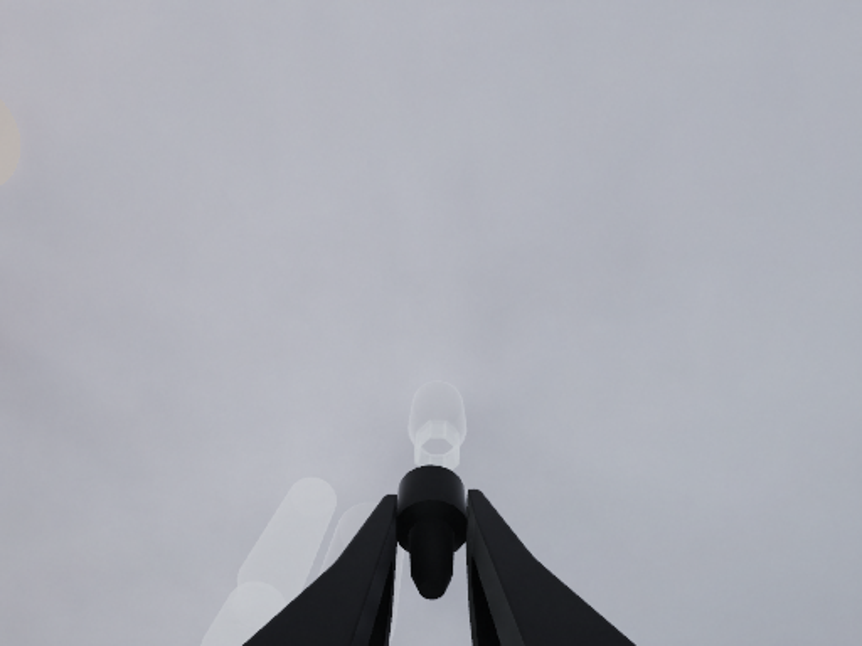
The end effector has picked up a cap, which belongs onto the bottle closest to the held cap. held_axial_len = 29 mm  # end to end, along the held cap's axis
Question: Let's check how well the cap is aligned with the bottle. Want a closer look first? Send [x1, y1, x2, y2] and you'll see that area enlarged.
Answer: [290, 360, 570, 640]
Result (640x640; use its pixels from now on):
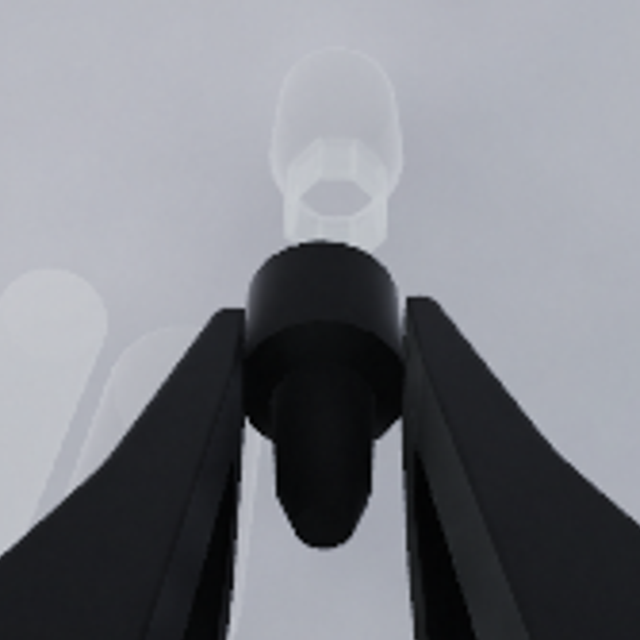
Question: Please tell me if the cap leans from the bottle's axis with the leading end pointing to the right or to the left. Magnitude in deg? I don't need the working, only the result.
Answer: 1 deg left
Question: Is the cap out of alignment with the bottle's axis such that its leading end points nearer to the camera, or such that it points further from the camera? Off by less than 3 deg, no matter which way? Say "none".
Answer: nearer
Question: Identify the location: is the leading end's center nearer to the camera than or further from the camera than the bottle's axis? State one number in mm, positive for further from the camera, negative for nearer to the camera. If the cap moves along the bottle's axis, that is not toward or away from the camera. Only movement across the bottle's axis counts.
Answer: 5.9
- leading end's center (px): [322, 303]
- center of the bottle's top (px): [335, 218]
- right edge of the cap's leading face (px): [399, 305]
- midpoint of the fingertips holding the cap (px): [323, 351]
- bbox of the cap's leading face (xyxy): [245, 240, 398, 364]
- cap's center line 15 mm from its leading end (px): [321, 403]
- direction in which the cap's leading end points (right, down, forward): [0.01, -0.32, 0.95]
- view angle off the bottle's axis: 26 deg
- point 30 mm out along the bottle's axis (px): [334, 360]
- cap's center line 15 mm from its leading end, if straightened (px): [320, 383]
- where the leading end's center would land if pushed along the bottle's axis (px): [323, 260]
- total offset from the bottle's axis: 6.1 mm
